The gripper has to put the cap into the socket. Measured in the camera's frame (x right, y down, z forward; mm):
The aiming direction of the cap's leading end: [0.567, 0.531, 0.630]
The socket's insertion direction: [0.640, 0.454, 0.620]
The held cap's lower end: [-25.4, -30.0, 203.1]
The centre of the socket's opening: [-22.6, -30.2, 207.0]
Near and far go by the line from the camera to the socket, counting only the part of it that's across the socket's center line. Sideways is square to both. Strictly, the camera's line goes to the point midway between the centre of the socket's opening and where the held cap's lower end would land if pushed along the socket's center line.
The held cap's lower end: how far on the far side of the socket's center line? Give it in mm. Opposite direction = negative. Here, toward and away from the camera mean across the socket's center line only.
-1.8

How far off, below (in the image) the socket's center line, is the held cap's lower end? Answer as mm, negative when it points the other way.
1.6

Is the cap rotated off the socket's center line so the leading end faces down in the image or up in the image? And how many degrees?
Down, 6°

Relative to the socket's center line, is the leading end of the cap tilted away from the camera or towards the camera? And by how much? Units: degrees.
Away, 1°
